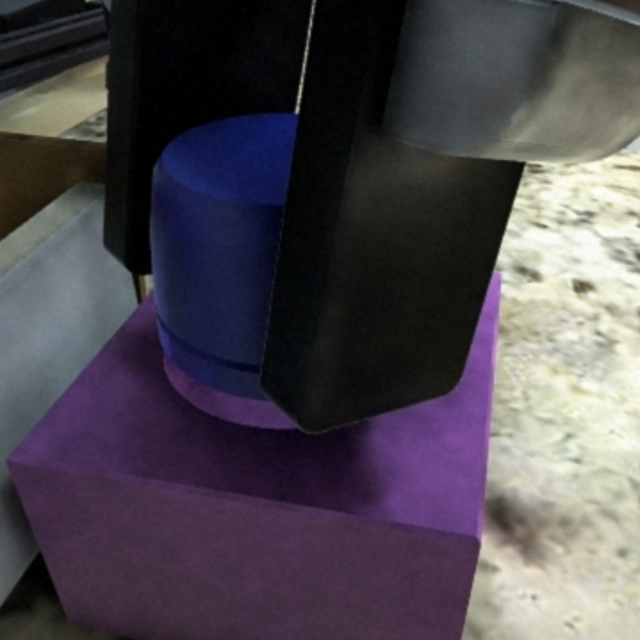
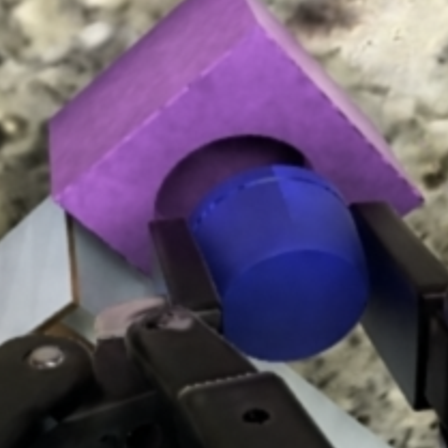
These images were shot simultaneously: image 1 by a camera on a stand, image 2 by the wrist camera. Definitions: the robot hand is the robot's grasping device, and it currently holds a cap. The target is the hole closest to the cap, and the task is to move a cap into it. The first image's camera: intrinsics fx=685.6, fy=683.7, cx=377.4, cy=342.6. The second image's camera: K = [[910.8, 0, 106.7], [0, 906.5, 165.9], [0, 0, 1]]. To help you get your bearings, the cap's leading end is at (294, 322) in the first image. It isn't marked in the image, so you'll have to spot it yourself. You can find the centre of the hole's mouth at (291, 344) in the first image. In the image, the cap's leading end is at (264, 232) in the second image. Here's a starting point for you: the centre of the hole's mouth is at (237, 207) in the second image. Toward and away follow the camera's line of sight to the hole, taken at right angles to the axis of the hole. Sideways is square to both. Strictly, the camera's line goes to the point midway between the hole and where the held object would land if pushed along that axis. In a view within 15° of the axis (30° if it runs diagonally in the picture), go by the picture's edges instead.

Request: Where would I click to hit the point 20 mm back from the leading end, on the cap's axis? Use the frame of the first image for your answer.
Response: (289, 167)
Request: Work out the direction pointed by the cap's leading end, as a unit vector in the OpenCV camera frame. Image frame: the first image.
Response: [-0.04, 0.80, 0.60]
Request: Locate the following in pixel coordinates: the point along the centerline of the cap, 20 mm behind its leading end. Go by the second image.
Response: (291, 302)
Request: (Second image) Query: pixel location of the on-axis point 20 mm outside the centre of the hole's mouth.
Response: (259, 271)
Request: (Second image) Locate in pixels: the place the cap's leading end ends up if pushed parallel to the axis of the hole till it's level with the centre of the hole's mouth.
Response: (257, 213)
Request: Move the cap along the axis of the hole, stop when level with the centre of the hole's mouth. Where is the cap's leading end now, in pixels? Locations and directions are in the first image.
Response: (296, 364)
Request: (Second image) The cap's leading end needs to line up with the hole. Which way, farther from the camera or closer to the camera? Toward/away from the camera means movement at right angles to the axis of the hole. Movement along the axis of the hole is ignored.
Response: closer
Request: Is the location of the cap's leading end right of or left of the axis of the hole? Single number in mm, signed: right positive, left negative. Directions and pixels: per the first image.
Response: +0.5
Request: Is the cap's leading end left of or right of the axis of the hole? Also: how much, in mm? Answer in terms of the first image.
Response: right, 0.5 mm
